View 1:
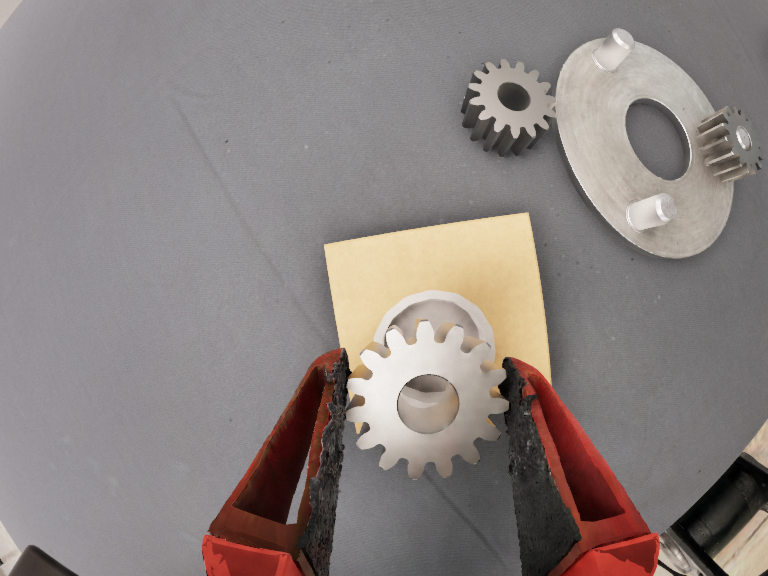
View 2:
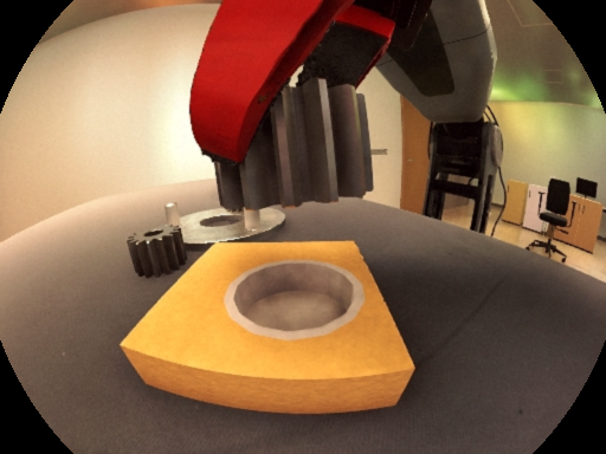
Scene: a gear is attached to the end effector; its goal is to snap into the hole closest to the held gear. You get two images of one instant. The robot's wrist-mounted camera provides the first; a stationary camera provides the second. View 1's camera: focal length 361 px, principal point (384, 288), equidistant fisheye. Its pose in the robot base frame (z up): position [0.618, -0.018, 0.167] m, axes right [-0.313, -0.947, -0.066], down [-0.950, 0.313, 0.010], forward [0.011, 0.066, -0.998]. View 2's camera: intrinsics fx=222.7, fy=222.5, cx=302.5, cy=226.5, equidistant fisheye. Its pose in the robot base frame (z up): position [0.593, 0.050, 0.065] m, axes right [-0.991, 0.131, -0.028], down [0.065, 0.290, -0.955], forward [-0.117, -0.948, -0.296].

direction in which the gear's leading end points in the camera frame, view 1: [0.05, 0.07, 1.00]
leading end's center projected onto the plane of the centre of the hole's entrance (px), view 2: (300, 300)
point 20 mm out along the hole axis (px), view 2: (291, 238)
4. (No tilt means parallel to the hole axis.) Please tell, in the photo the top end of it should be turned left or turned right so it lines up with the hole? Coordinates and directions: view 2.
right
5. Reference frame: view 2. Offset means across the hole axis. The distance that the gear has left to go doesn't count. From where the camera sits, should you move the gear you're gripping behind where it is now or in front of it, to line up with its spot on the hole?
Behind
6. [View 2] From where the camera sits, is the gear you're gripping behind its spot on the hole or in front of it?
In front
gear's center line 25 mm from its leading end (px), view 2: (287, 107)
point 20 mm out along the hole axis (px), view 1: (438, 362)
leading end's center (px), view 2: (296, 194)
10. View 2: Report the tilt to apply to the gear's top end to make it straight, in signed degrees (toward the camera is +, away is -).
+2°
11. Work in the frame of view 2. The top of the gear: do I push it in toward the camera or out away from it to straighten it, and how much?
In toward the camera, 2 degrees
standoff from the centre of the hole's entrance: 35.7 mm
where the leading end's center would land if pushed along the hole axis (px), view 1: (419, 361)
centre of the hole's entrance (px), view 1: (434, 352)
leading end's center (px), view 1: (422, 385)
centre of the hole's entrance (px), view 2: (293, 289)
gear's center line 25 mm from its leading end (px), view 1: (428, 404)
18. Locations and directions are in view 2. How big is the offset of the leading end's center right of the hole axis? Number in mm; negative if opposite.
2.2
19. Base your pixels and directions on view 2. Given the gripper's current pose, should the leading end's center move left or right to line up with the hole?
left
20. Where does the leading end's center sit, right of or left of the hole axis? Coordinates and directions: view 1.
left
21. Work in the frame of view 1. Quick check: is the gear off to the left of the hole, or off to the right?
It's off to the left.
